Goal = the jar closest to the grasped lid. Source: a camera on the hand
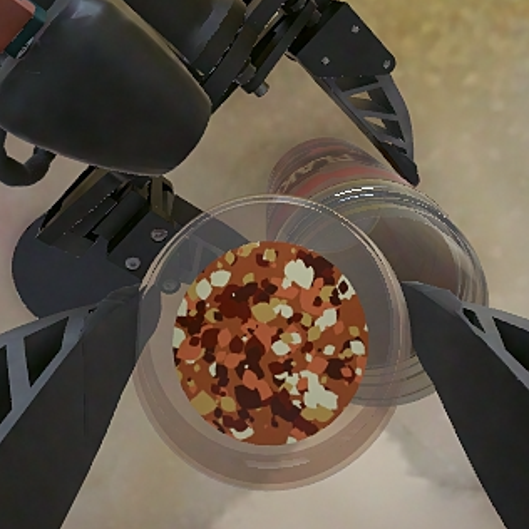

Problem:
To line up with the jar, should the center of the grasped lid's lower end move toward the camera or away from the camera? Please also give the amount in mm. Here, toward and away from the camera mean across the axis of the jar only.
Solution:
9.7 mm away
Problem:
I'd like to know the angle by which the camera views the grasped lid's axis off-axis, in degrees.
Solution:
16
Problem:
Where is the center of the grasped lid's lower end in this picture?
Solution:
(270, 324)
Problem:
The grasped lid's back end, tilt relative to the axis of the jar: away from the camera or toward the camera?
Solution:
Toward
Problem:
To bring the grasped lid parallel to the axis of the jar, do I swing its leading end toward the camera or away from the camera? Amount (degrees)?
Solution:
13° toward
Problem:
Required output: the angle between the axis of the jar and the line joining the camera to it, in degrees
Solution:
32
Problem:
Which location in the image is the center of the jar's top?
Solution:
(385, 312)
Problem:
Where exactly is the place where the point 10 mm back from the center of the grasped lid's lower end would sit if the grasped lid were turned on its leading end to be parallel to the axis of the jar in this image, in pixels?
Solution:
(270, 348)
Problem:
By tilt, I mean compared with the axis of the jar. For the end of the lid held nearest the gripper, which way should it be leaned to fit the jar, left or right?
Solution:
left
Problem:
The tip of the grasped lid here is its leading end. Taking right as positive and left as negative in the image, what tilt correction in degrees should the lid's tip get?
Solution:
4°
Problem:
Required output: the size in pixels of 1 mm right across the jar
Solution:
3.7
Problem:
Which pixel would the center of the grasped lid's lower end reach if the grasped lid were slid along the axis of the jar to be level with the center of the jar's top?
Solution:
(270, 308)
